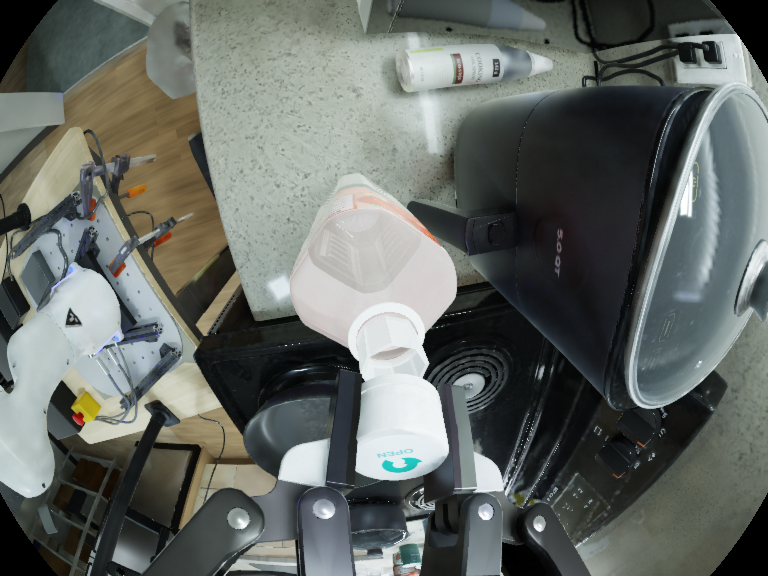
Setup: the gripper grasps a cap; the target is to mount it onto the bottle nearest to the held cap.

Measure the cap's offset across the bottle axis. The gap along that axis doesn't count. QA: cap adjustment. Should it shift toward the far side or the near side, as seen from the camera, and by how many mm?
Near side, 4.2 mm
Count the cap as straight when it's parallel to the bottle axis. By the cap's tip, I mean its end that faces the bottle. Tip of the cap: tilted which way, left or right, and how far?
4° to the right
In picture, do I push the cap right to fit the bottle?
Yes
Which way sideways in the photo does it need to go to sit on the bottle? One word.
right
